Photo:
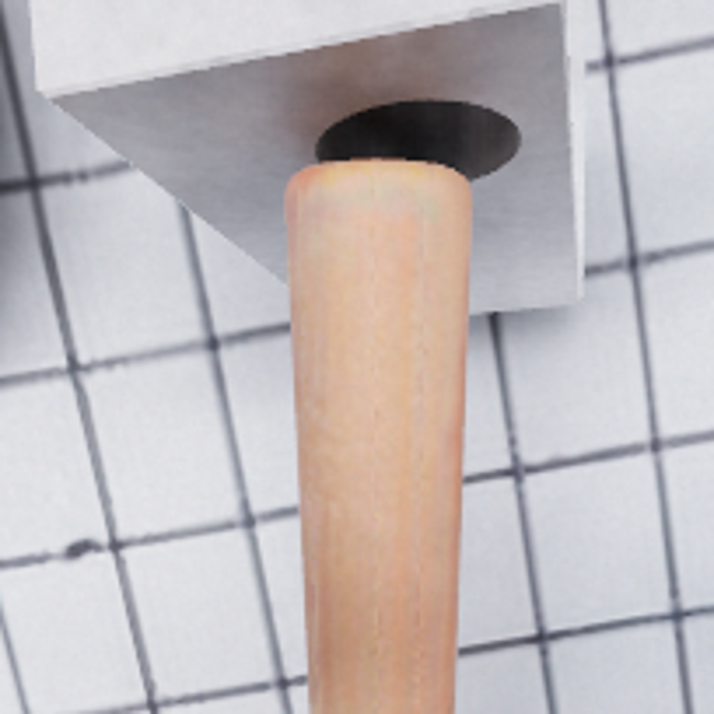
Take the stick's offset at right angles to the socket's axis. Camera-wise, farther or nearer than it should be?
Nearer

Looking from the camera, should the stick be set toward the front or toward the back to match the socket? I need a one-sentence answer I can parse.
It should be set toward the back.

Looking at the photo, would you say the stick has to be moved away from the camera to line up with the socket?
Yes

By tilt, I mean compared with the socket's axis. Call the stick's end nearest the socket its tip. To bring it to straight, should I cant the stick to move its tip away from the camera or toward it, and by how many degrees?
Tip away from the camera, 13°

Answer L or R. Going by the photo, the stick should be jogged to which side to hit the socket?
R

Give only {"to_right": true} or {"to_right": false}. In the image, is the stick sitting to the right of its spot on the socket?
{"to_right": false}
